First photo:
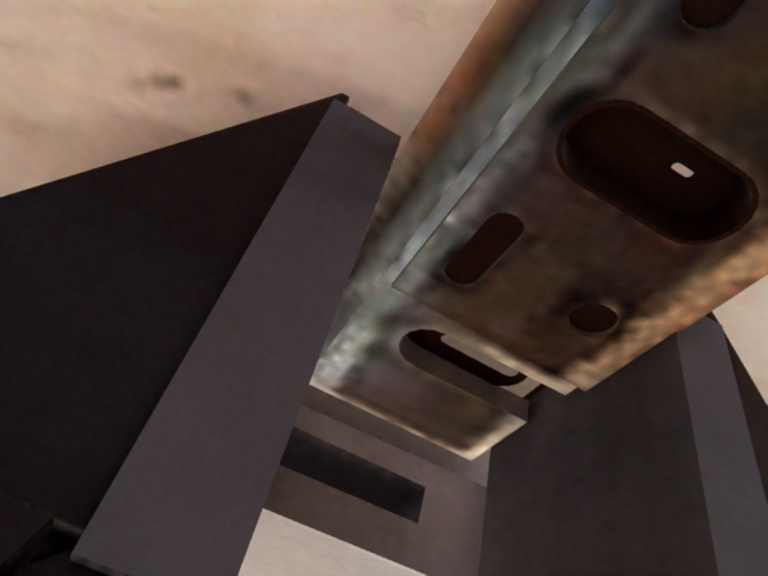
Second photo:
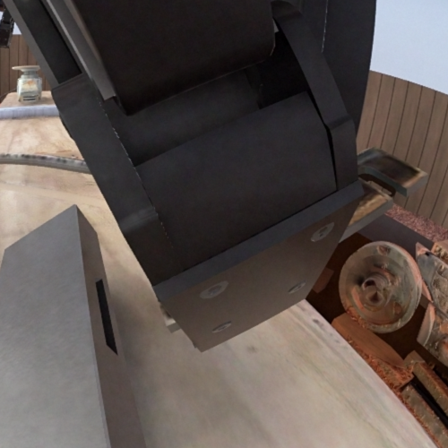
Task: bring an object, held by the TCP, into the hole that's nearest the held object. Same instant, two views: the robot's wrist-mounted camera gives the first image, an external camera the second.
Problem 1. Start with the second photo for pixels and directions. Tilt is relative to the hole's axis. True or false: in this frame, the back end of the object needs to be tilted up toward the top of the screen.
True
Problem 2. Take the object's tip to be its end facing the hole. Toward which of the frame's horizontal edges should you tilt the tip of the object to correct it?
Toward the bottom edge
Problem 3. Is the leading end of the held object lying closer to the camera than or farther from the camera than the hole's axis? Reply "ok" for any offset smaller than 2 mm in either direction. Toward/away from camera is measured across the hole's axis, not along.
ok
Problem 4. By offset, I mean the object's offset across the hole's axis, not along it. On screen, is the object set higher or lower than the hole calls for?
lower
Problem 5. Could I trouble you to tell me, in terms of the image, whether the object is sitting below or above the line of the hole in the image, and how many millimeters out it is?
Below, 3 mm
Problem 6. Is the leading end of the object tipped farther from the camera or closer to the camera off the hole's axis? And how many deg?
1° closer
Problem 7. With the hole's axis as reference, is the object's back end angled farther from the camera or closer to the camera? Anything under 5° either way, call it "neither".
neither
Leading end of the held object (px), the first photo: [376, 404]
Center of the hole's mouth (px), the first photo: [323, 461]
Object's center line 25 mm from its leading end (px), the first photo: [501, 279]
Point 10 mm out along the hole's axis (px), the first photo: [353, 431]
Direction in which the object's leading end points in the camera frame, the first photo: [-0.45, 0.56, 0.70]
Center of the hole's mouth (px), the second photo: [104, 307]
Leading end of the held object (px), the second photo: [155, 291]
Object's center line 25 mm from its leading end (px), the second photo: [244, 245]
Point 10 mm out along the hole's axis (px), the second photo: [138, 288]
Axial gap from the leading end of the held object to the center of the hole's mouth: 13 mm
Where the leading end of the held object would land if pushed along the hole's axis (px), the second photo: [110, 315]
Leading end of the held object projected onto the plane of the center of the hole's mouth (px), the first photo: [335, 445]
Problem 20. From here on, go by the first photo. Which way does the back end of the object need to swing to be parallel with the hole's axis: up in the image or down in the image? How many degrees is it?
2° down
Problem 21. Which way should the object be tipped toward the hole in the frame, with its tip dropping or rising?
rising
